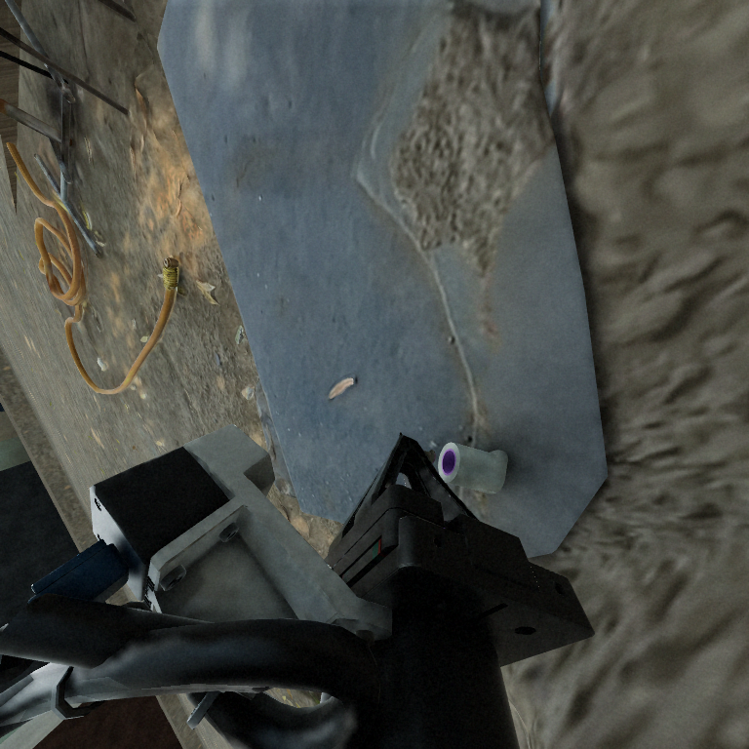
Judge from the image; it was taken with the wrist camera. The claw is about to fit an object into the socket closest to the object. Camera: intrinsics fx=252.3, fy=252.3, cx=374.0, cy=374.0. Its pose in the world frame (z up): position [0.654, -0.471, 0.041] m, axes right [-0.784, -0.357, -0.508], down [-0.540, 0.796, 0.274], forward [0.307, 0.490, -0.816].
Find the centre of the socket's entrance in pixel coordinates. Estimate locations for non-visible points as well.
[448, 461]
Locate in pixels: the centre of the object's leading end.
[433, 457]
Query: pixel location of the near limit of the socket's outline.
[454, 463]
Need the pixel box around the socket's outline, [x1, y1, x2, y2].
[442, 450, 454, 473]
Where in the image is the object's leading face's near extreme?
[436, 458]
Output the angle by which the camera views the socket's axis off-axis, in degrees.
59 degrees
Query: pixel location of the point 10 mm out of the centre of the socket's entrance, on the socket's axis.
[435, 458]
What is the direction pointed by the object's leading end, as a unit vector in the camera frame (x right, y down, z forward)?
[0.94, 0.29, 0.20]
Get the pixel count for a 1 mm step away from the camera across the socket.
0.8
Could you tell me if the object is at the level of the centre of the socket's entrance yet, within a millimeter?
No
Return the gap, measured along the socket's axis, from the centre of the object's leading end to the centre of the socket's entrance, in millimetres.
10 mm
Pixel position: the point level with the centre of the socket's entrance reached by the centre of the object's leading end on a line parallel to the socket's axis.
[445, 460]
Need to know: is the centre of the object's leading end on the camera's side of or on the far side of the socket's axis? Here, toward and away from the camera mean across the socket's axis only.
Far side
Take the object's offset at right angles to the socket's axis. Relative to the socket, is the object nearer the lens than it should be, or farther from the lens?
Farther
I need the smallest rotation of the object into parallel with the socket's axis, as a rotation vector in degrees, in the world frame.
[0, 1, 0]
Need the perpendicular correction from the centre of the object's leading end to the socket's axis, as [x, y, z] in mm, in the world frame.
[-1.4, -2.2, 2.1]
